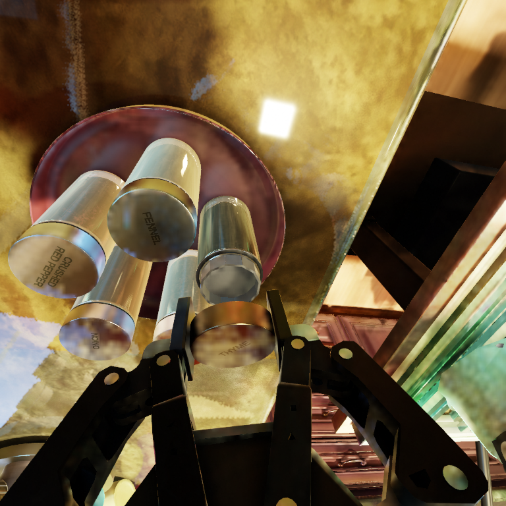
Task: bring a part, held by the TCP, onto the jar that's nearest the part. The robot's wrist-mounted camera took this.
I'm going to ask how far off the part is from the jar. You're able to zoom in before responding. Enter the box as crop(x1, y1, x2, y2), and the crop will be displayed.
crop(120, 220, 300, 400)
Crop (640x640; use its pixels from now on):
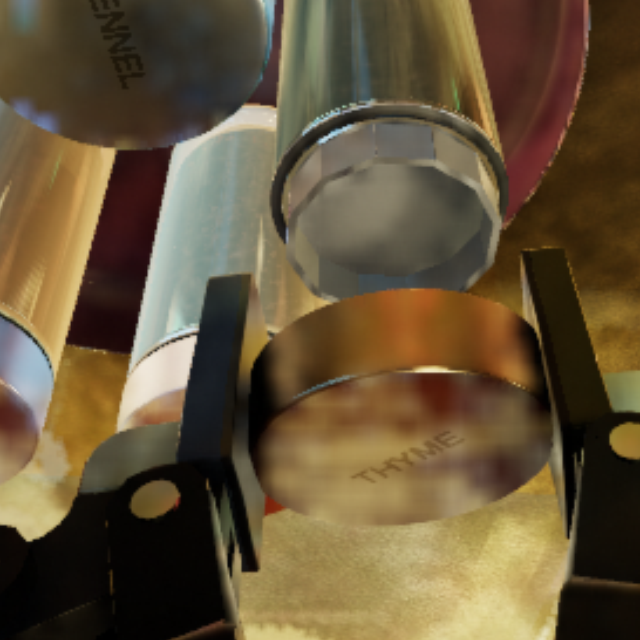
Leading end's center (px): (399, 376)
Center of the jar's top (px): (394, 241)
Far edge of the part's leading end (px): (405, 449)
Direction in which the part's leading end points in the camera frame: [-0.12, -0.70, 0.71]
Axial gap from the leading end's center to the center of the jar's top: 32.2 mm
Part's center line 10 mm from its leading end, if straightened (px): (403, 432)
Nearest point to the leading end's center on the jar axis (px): (404, 387)
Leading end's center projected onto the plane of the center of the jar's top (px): (389, 230)
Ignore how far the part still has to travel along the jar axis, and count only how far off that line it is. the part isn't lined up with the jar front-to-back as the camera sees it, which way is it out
forward, toward the camera
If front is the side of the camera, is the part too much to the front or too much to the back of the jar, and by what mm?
Too much to the front, 2.4 mm.
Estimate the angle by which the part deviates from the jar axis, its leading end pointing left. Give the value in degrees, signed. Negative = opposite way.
1
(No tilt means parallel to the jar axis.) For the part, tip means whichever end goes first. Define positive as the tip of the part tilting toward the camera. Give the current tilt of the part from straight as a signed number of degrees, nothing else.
9
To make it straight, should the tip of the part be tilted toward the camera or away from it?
The tip should be tilted 9° away from the camera.
